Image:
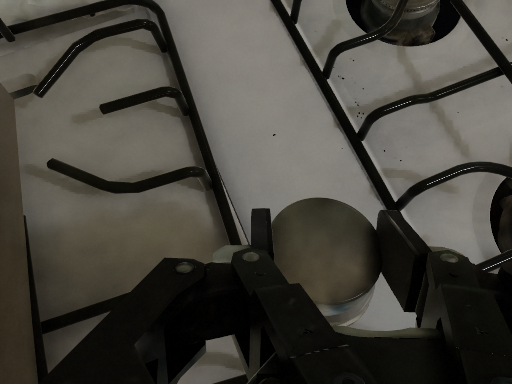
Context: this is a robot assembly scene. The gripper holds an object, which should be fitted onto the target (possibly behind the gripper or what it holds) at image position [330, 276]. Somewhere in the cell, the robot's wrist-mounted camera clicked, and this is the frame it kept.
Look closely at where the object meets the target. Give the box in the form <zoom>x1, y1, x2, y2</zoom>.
<zoom>200, 160, 400, 360</zoom>
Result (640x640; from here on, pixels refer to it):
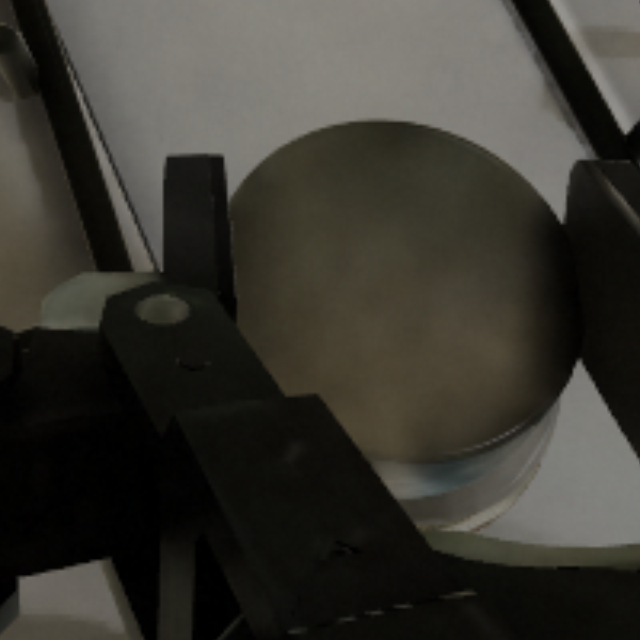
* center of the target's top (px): [417, 371]
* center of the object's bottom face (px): [379, 323]
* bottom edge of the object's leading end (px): [396, 500]
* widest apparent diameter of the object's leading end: 361 px
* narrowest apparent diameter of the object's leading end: 319 px
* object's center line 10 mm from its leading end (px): [393, 290]
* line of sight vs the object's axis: 26 degrees
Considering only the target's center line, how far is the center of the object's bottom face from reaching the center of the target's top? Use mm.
Can't tell exactly from nearly end-on: about 1 to 21 mm. A look from the side would settle it.
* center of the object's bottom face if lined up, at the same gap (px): [430, 355]
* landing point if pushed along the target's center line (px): [369, 342]
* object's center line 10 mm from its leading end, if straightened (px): [388, 306]
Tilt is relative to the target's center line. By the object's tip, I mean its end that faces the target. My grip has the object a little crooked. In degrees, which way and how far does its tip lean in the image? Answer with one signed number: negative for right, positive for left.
4°
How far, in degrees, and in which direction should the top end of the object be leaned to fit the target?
4° to the left
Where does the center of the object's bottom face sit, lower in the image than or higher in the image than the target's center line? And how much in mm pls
higher, 4 mm
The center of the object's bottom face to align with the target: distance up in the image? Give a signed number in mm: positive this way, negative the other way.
-4
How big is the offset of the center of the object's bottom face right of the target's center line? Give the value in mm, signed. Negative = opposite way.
-6
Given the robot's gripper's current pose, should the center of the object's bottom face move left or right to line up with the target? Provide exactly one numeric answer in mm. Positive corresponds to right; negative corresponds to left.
6
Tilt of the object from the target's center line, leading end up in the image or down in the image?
down
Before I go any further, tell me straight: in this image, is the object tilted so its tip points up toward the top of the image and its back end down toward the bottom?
No
